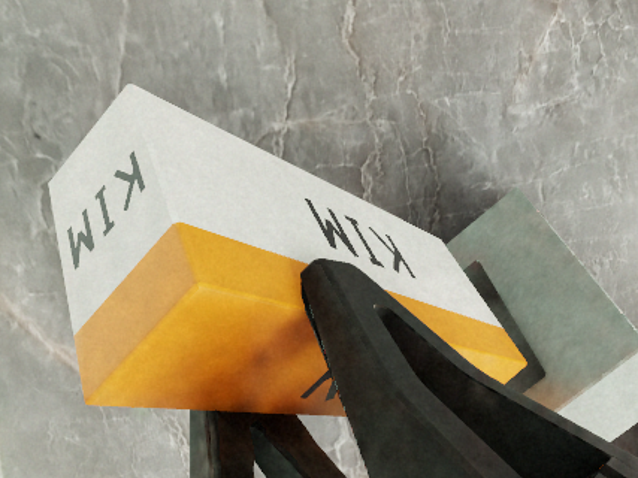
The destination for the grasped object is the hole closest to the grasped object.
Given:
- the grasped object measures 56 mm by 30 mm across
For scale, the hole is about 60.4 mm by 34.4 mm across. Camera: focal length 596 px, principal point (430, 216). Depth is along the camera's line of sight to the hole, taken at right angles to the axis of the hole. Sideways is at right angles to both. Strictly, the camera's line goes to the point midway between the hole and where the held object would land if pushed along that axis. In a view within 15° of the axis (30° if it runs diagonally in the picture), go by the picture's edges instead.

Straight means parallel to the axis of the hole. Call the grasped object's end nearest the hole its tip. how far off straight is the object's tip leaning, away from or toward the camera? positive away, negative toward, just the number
+15°

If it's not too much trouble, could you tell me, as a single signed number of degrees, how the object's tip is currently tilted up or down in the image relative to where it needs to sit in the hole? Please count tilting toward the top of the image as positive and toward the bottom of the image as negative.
+11°

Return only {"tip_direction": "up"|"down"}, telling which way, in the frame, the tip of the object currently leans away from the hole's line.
{"tip_direction": "up"}
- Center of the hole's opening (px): (470, 340)
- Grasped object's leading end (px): (449, 325)
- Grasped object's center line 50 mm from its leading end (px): (355, 297)
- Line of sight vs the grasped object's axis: 32°
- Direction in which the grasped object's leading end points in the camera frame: [0.54, 0.29, 0.79]
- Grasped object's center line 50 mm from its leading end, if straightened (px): (352, 247)
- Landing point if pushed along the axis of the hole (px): (469, 340)
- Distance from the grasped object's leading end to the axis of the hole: 0.4 mm
